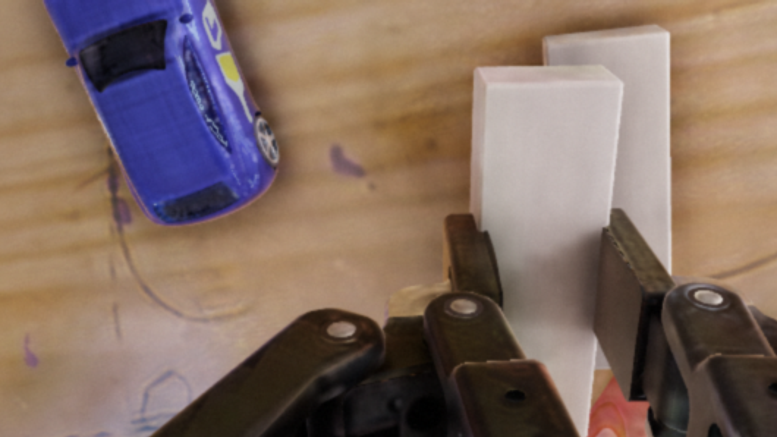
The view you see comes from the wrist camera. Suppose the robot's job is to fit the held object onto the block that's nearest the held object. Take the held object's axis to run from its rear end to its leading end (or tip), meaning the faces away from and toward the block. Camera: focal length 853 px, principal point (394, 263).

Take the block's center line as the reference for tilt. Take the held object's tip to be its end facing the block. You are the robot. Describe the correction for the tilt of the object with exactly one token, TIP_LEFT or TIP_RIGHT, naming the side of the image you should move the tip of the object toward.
TIP_RIGHT

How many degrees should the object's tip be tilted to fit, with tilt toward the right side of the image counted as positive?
7°

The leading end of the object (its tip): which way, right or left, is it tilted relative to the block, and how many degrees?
Left, 7°

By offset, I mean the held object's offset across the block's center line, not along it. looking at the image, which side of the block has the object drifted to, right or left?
left

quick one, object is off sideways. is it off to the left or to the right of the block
to the left

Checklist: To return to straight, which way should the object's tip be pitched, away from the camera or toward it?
The tip should be pitched 6° away from the camera.

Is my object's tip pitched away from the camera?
No.

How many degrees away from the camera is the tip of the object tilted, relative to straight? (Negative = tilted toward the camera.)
-6°

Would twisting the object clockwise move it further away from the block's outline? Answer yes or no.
Yes
